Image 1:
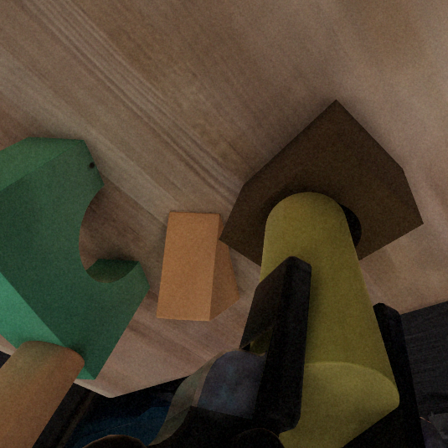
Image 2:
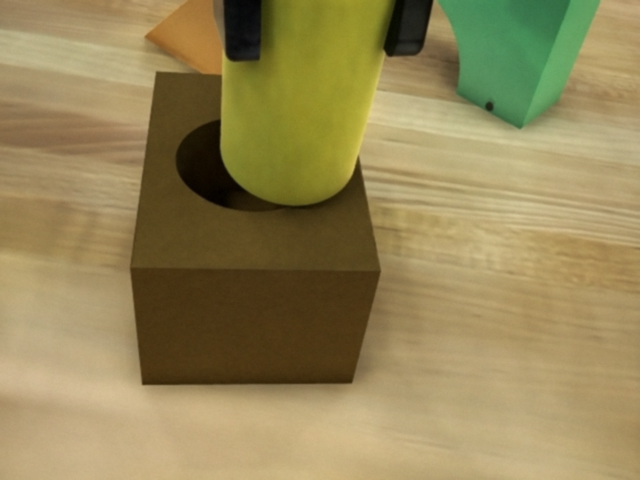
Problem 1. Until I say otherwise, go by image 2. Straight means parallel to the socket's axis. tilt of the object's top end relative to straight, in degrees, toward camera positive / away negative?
+11°
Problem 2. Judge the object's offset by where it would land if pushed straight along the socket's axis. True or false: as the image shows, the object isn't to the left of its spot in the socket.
True
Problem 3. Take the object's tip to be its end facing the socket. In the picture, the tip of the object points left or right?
left
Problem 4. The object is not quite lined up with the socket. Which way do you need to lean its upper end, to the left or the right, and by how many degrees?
To the left, 2°
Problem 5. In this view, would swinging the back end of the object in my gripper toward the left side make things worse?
No
